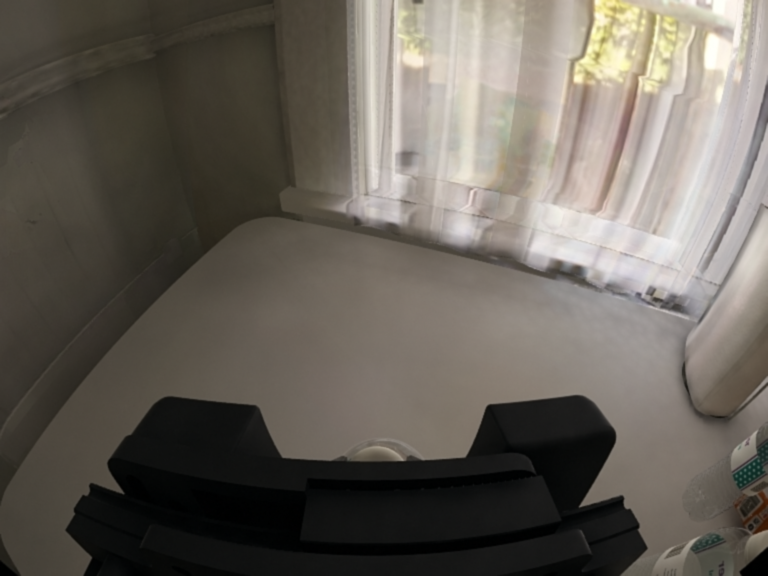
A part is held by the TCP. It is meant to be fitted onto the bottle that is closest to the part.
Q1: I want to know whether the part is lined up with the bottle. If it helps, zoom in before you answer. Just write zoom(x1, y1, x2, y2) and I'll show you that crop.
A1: zoom(290, 420, 420, 550)
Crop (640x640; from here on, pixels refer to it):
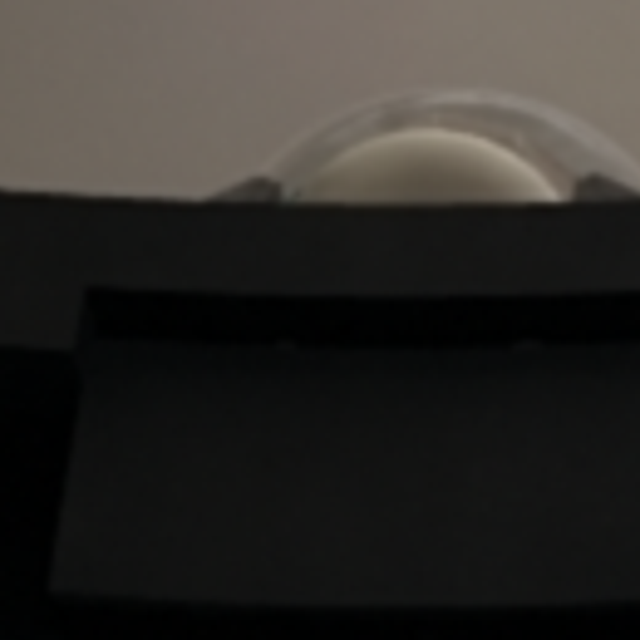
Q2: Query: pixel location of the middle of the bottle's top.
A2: [451, 211]
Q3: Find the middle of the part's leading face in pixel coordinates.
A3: [427, 275]
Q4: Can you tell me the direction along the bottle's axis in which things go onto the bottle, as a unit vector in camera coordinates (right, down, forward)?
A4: [-0.01, 0.75, 0.66]
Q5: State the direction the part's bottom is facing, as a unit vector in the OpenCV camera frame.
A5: [-0.02, 0.44, 0.90]
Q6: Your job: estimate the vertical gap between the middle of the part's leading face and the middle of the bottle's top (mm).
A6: 8 mm
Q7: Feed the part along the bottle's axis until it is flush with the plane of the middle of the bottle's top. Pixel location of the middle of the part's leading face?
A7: [428, 300]
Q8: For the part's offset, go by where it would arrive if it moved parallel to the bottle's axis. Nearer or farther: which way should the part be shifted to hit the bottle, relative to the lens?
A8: Farther
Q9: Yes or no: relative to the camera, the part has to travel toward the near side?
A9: No
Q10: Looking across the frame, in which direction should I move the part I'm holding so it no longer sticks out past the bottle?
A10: To the right.
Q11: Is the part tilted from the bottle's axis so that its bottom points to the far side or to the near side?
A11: Far side
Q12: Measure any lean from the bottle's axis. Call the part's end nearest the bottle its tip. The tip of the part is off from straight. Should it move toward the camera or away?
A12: toward
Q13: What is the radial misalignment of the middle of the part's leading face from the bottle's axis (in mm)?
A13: 10 mm
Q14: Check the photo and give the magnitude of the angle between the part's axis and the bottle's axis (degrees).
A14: 23.0 degrees
